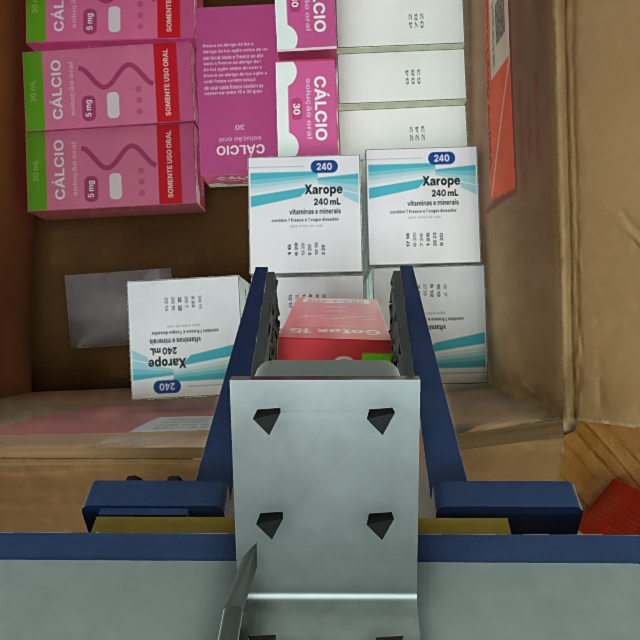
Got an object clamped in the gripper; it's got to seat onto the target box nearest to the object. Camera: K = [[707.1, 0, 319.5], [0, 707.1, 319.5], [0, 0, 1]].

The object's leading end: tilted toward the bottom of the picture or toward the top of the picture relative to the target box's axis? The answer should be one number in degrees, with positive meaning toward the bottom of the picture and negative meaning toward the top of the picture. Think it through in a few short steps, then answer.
Leading end at [335, 345]
20 mm back along its center line: [335, 355]
If it were straight, that would be at [335, 344]
The difference has a component of 10.8 px toward the bottom of the picture
At about 2.6 px/mm, that's 10.8 / 2.6 = 4.2 mm
Its back end leans asin(4.2 / 20) = 12° that way, so its leading end points toward the top of the picture
So: -12
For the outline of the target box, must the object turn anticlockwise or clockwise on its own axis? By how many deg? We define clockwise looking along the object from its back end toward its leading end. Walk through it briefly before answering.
Across its leading end, its midline runs from [295, 344] to [375, 346]
Matched to the target box, that would run from [295, 345] to [375, 344]
So it's rolled about 3° clockwise
So: 3° anticlockwise
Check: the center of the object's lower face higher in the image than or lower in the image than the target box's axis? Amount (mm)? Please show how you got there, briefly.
Leading end at [335, 345], target box at [308, 335]
Gap along the axis ≈ 89.0 mm
Pushed straight on, it lands at [334, 346]
Its miss has a component of 11.1 px toward the bottom of the picture
Scale that way ≈ 1.85 px/mm
Offset = 11.1 / 1.85 = 6.0 mm
So: 6.0 mm lower
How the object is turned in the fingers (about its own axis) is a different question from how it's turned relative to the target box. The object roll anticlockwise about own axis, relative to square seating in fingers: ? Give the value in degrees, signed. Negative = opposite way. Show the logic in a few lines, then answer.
Across its leading end, its midline runs from [295, 344] to [375, 346]
Square in the fingers, that would run from [295, 345] to [375, 344]
So it's rolled about 2° clockwise
So: -2
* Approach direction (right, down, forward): [0.02, 0.04, 1.00]
